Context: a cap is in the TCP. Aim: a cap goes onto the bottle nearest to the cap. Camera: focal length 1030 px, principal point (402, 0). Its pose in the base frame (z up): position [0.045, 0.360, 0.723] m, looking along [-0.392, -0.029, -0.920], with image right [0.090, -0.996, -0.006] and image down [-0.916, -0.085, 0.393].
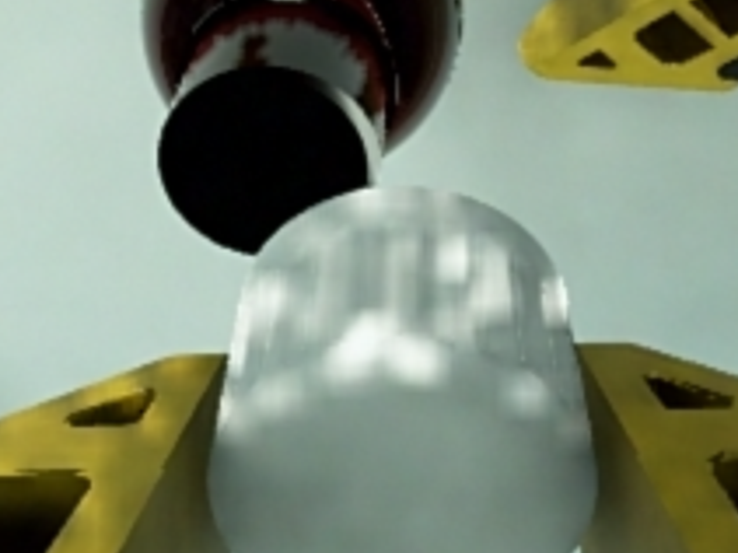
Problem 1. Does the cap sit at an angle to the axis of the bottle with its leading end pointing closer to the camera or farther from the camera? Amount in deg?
2° closer

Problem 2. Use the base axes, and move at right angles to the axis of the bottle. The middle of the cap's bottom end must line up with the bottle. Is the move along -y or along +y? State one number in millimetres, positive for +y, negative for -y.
+15

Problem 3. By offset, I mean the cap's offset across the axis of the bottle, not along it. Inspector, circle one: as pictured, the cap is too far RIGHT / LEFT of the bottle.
Right

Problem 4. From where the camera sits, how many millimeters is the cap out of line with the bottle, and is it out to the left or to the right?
15 mm, to the right

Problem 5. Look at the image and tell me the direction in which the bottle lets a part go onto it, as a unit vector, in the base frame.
[0.00, 0.00, -1.00]

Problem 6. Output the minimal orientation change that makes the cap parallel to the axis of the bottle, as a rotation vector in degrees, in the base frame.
[0, 2, 0]
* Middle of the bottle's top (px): (269, 166)
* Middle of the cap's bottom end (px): (403, 320)
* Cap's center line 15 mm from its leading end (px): (402, 455)
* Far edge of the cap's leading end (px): (384, 438)
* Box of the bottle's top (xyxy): [156, 65, 382, 258]
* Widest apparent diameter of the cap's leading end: 327 px
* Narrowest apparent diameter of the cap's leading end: 254 px
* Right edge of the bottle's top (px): (382, 178)
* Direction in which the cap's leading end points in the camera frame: [0.01, -0.42, 0.91]
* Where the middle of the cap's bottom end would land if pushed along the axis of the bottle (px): (404, 168)
